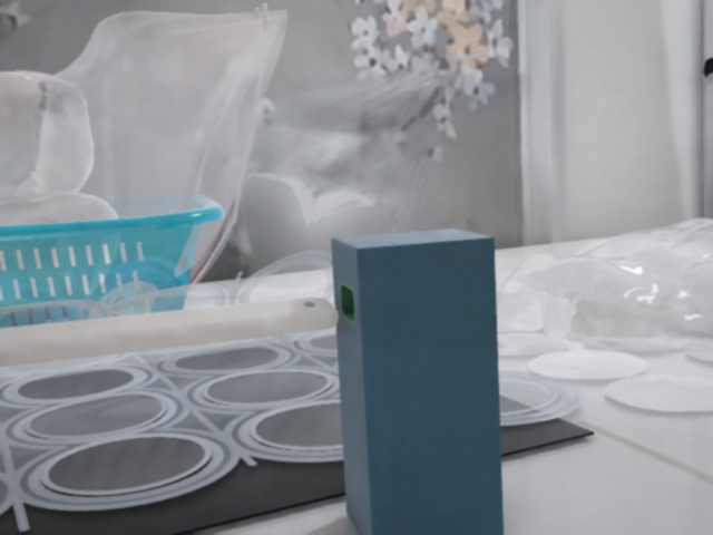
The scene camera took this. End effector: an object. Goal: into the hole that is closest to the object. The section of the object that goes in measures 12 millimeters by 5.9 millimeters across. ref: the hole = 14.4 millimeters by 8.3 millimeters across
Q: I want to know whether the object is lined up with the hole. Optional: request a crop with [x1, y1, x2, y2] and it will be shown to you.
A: [180, 200, 430, 450]
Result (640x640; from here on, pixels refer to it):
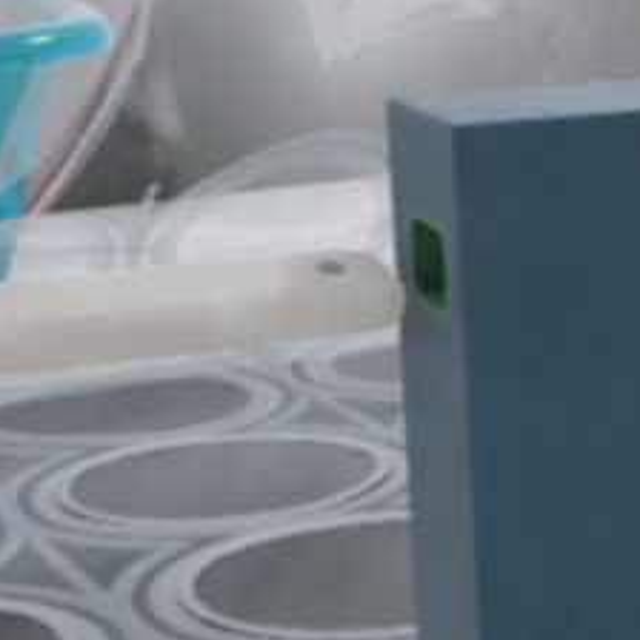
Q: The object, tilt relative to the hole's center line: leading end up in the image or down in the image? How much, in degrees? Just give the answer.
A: 0°
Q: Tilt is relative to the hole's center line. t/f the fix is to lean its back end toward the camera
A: false
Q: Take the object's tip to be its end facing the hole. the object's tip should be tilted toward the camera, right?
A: yes
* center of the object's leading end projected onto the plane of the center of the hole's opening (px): (424, 283)
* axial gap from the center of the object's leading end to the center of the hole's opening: 3.5 mm
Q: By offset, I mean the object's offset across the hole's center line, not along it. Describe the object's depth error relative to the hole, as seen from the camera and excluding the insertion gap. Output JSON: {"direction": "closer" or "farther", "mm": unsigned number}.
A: {"direction": "farther", "mm": 2.6}
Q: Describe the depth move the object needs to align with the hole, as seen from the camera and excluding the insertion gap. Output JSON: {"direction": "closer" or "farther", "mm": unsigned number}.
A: {"direction": "closer", "mm": 2.6}
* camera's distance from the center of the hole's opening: 23.6 cm
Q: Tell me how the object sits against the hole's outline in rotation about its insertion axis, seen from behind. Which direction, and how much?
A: Clockwise, 15 degrees
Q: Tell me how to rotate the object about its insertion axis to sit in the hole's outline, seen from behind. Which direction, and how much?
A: Counterclockwise, 15 degrees
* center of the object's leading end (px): (392, 286)
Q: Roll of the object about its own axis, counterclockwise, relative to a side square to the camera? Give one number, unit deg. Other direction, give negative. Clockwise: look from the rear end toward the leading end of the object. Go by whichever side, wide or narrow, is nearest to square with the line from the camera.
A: -26
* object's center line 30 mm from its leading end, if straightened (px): (105, 315)
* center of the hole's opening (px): (428, 263)
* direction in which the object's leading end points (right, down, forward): [0.92, -0.08, 0.38]
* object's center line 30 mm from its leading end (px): (112, 317)
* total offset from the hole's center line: 3.4 mm
